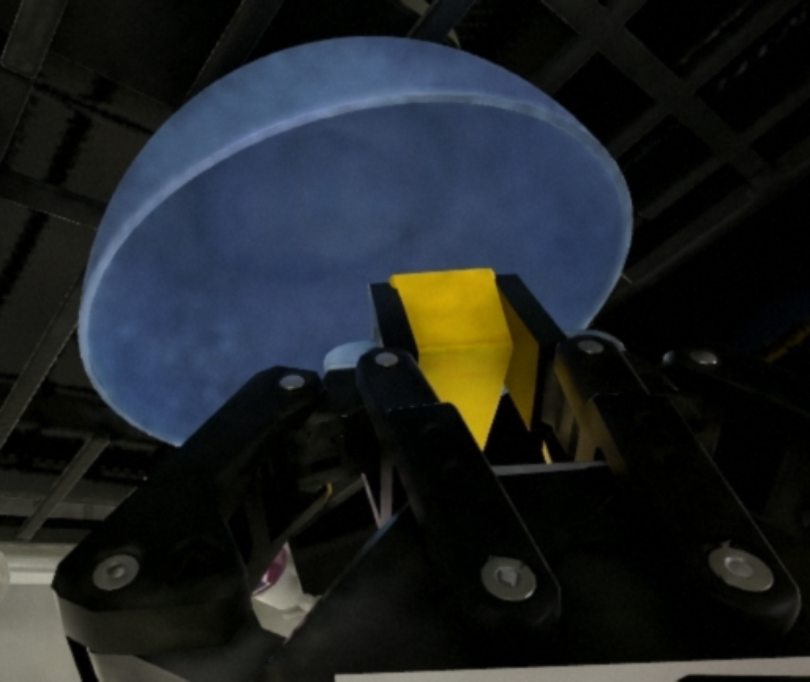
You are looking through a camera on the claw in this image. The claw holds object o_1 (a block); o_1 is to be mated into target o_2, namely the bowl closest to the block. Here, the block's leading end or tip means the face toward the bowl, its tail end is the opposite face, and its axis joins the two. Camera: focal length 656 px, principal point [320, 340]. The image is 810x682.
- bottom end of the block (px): [425, 365]
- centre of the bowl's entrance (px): [363, 331]
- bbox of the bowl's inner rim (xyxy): [88, 98, 624, 455]
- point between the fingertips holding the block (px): [441, 314]
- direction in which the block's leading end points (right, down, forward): [-0.07, -0.77, 0.63]
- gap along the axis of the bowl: 18.4 mm
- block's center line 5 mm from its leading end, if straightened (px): [430, 379]
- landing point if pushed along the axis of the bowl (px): [409, 318]
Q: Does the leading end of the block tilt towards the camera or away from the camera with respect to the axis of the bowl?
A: away
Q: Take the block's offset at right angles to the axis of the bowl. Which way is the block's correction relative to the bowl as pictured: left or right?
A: Left
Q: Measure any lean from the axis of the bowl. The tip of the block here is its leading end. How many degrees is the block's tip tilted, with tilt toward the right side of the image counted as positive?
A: 6°
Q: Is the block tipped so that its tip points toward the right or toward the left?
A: Its tip points toward the right.
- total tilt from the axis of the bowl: 8°
